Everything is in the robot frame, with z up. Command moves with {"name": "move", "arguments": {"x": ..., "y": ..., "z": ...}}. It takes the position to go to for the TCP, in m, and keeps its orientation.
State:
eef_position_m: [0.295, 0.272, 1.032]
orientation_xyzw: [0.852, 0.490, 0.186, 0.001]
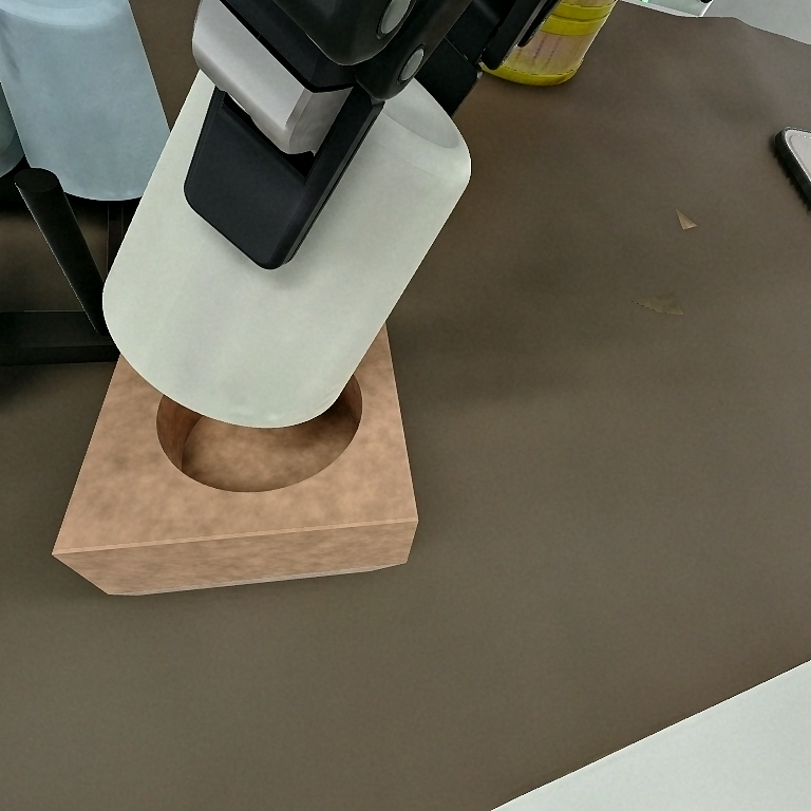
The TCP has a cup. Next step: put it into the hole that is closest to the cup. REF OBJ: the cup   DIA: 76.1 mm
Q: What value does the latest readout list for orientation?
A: [0.852, 0.490, 0.186, 0.001]
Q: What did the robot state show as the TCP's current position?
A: [0.295, 0.272, 1.032]
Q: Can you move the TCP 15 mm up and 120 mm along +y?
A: {"name": "move", "arguments": {"x": 0.295, "y": 0.392, "z": 1.047}}
